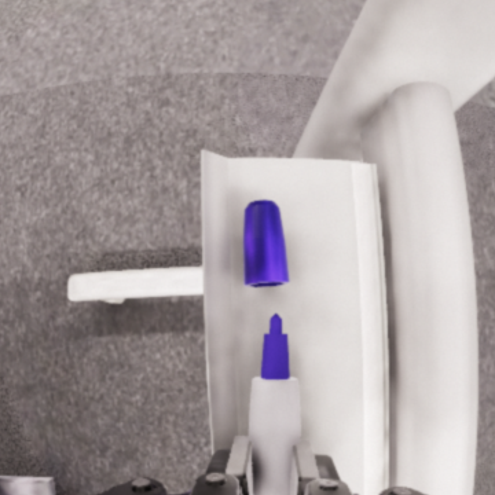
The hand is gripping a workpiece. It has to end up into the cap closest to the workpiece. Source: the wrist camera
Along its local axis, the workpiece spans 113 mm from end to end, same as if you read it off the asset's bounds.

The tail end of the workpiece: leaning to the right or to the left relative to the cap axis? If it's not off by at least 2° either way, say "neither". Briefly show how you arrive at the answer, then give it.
Leading end at [276, 312]
50 mm back along its center line: [274, 457]
If it were straight, that would be at [286, 457]
The difference has a component of 12.0 px to the left
At about 2.88 px/mm, that's 12.0 / 2.88 = 4.2 mm
Its tail end leans asin(4.2 / 50) = 5° that way, so its leading end points to the right
Final answer: left
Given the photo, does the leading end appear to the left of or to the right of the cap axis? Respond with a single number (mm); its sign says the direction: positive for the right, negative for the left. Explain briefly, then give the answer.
Leading end at [276, 312], cap at [267, 284]
Gap along the axis ≈ 9.7 mm
Pushed straight in, it lands at [274, 284]
Its miss has a component of 7.1 px to the right
Scale that way ≈ 2.98 px/mm
Offset = 7.1 / 2.98 = 2.4 mm
Final answer: +2.4
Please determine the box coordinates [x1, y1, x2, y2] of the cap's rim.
[249, 282, 284, 286]
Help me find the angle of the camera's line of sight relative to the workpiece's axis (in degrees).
88°
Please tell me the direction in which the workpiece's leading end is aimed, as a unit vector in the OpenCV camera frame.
[0.01, -1.00, -0.05]
